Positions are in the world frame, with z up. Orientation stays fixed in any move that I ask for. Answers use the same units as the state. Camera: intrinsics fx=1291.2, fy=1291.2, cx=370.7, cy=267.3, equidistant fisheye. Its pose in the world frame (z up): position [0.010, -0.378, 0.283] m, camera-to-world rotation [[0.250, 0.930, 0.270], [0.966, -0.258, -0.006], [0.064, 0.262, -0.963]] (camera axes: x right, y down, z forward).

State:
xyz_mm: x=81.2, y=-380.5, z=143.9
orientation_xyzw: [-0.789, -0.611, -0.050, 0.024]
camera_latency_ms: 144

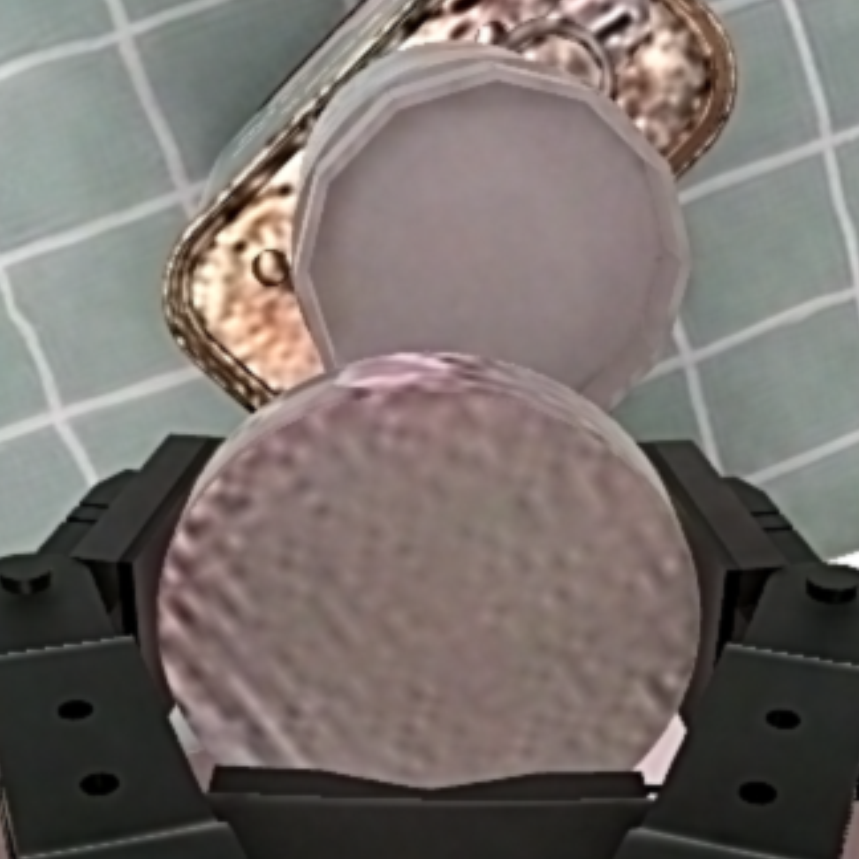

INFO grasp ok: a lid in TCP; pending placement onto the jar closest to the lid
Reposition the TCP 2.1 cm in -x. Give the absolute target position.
x=60.2, y=-380.5, z=143.9
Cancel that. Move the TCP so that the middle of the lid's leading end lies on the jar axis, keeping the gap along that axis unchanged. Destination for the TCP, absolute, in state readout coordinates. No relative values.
x=57.4, y=-362.9, z=143.9
